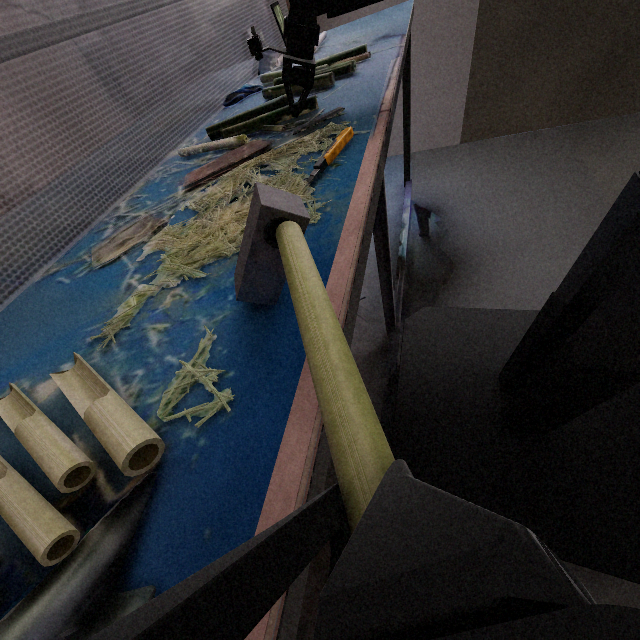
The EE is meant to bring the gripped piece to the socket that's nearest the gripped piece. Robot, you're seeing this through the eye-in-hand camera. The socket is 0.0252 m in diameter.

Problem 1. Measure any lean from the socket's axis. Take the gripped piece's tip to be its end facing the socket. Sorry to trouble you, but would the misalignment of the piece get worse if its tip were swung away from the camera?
Yes
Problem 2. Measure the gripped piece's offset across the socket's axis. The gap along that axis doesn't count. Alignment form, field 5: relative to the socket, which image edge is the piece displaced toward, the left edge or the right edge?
Right edge
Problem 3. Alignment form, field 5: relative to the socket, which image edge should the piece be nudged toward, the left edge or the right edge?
Left edge
